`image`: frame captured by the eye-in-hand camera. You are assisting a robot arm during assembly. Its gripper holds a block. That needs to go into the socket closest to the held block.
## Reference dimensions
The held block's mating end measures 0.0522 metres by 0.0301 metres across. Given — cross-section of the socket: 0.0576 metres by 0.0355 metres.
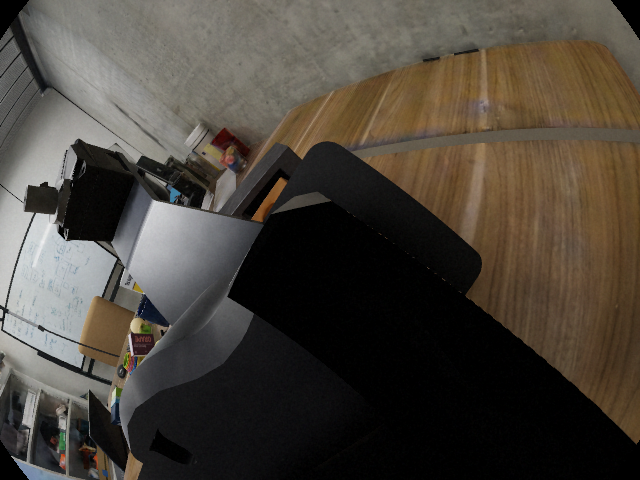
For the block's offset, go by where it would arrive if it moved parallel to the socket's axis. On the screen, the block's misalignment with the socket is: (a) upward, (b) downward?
(b) downward

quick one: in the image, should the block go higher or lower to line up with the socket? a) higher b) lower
a

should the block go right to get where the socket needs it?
no

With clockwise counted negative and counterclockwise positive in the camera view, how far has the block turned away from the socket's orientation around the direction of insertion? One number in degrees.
+8°

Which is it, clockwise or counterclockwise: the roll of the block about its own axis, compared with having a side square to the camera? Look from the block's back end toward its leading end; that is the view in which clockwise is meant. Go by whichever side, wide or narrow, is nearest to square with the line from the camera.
Counterclockwise
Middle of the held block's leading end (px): (277, 205)
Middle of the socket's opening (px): (274, 201)
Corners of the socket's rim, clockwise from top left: (281, 166), (306, 188), (268, 234), (241, 214)
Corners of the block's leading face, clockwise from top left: (281, 174), (305, 190), (274, 232), (249, 220)
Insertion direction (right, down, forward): [-0.47, -0.44, 0.77]
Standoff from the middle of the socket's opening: 2.6 mm
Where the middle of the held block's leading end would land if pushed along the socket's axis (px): (276, 204)
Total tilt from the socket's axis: 6°
